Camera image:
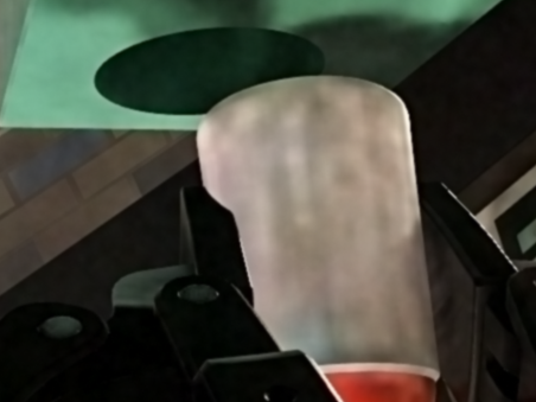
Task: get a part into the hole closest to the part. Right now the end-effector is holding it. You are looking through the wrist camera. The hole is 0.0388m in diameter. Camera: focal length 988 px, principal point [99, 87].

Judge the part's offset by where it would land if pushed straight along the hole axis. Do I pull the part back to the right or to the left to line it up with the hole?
left
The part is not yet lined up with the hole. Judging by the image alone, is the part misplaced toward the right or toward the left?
Toward the right
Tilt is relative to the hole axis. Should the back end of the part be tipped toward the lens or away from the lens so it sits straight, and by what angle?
Away from the lens, 5°
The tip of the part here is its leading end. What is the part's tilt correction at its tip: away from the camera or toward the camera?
The tip needs 5° toward the camera.
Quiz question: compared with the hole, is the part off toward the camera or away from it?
Away from it
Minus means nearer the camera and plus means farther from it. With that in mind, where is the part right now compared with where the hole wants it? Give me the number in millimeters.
+9.5 mm
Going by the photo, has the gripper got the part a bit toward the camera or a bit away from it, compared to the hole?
A bit away from the camera, 9.5 mm.
